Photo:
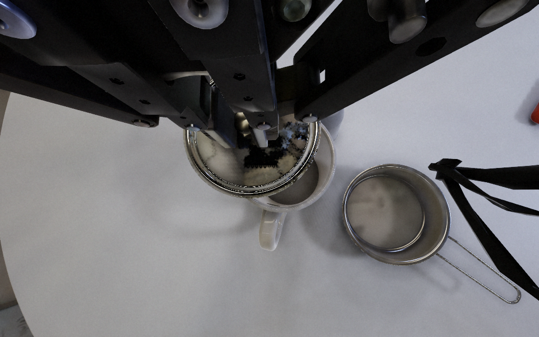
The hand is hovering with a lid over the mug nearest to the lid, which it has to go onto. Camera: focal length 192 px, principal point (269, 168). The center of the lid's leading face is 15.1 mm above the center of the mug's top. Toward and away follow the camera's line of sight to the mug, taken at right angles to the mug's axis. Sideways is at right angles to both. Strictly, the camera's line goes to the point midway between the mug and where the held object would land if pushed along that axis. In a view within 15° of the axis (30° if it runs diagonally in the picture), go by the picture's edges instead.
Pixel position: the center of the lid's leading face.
(251, 129)
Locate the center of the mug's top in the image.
(281, 157)
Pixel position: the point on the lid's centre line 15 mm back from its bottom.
(246, 121)
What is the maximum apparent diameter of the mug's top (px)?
108 px
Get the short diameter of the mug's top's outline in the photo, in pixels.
103 px
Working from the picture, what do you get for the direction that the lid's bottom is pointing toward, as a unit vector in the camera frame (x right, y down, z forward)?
[0.08, 0.12, 0.99]
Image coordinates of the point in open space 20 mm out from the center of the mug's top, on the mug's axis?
(278, 150)
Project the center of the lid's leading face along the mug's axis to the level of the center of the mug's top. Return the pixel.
(255, 136)
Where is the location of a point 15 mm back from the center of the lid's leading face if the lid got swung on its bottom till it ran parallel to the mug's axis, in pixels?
(245, 120)
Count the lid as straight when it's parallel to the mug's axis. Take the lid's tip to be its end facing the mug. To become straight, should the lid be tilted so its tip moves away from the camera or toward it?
It should be tilted so its tip moves toward the camera.
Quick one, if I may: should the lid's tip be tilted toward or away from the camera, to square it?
Toward
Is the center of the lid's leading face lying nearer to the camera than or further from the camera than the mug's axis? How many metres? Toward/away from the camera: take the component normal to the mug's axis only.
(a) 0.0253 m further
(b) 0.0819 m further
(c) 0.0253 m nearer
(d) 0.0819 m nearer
a
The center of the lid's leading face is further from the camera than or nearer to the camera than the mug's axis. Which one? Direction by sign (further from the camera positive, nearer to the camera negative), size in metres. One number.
0.0253
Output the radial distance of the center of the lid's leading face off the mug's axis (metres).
0.0268 m
